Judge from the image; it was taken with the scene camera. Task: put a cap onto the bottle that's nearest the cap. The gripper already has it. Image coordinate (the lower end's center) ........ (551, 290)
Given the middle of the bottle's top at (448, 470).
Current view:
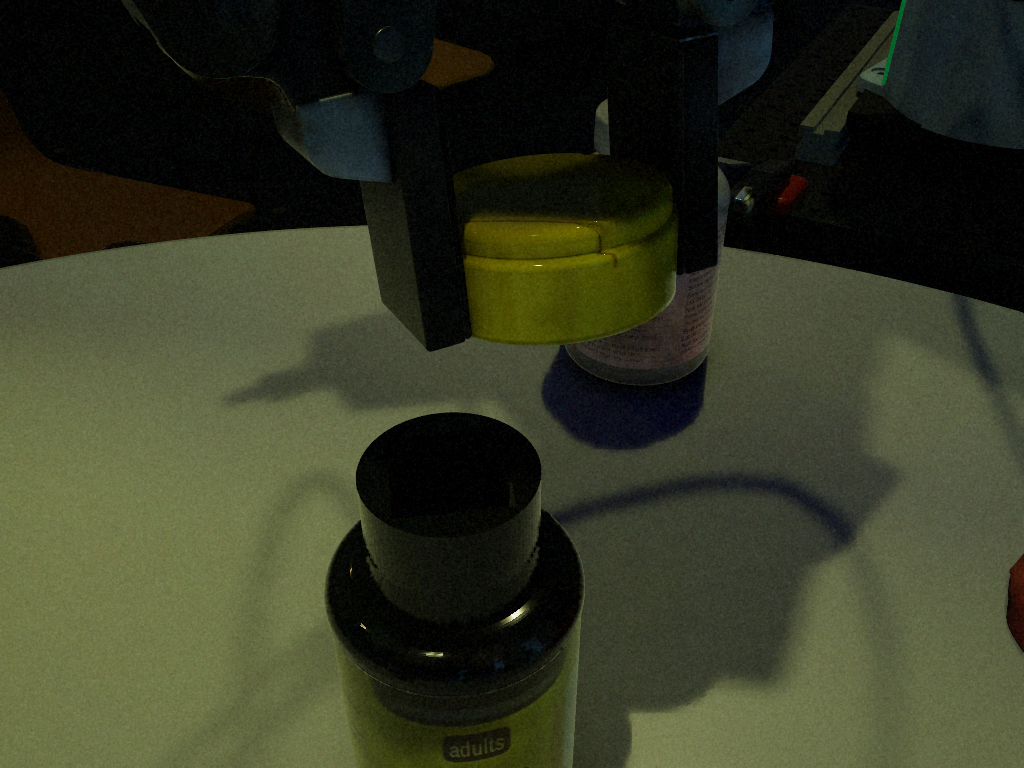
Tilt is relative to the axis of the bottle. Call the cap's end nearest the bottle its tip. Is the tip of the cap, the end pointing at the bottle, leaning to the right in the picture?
Yes
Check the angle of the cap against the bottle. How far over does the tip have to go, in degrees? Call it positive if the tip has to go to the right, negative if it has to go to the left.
-4°
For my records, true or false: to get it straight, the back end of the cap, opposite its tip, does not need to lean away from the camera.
True
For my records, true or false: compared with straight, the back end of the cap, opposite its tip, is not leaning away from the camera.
False
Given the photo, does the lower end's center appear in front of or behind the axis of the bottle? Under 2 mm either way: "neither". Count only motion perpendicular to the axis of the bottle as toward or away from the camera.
behind
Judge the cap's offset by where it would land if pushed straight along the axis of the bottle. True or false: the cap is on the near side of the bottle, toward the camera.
False
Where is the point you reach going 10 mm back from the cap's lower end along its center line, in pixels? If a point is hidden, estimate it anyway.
(547, 231)
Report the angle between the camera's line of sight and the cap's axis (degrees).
66
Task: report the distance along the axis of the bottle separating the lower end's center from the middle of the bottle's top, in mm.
32.2
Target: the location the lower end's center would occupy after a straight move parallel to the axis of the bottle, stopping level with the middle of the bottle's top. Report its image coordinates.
(548, 441)
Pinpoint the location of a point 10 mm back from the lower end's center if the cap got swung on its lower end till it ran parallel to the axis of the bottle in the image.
(553, 235)
